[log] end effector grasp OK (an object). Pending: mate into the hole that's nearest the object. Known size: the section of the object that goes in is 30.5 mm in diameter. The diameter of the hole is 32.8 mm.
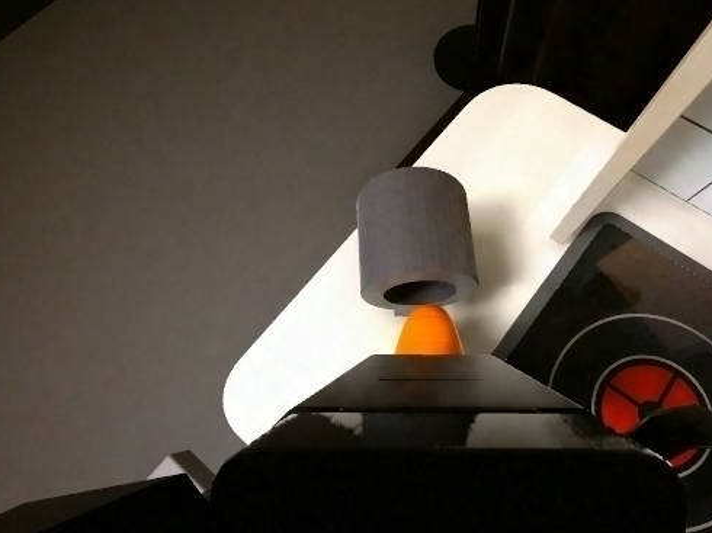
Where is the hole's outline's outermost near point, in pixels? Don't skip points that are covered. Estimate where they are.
(418, 281)
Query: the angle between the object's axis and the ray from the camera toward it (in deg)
73.7°
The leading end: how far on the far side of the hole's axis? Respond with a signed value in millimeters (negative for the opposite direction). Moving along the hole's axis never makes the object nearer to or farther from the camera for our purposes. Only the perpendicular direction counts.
1.9
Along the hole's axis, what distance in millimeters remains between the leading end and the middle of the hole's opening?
4.9 mm
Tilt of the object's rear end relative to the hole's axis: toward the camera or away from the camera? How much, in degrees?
Toward, 0.3°
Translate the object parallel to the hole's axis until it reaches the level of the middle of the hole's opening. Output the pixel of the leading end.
(428, 294)
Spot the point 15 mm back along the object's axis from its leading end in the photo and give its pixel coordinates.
(429, 338)
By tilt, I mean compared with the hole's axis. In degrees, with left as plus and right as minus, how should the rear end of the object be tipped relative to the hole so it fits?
-6.1°
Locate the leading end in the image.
(429, 305)
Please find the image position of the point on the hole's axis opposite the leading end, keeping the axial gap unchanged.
(421, 304)
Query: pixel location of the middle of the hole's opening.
(420, 294)
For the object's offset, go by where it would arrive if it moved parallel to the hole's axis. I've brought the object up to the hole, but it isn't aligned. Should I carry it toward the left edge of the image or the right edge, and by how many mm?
The left edge, 3.6 mm
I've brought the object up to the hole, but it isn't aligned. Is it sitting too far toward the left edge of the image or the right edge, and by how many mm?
The right edge, 3.6 mm
